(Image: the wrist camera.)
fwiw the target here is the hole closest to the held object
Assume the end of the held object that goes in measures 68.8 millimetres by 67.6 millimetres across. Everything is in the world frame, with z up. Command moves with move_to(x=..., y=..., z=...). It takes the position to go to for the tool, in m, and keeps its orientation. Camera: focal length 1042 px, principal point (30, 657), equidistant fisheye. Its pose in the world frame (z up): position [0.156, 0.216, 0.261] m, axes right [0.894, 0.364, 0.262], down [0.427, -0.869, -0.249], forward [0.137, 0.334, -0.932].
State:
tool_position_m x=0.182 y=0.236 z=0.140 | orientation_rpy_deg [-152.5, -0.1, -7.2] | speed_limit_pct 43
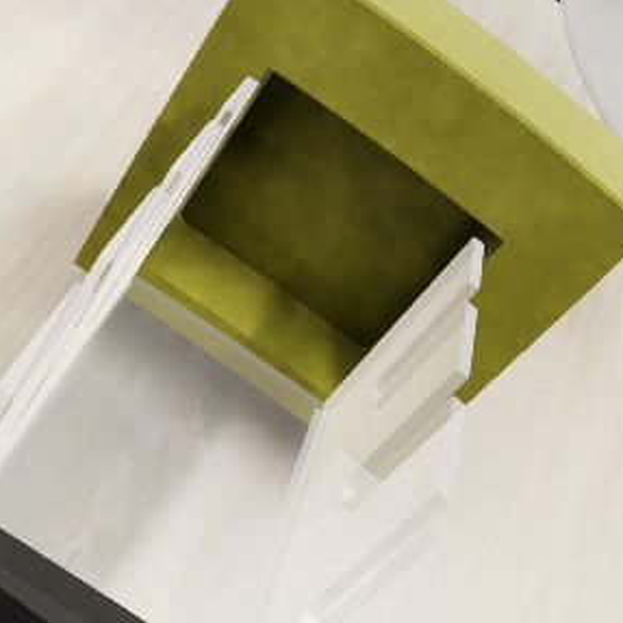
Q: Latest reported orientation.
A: [-152.5, -0.1, -7.2]
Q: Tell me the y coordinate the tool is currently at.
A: 0.236
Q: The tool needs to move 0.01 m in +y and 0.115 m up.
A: move_to(x=0.182, y=0.246, z=0.255)
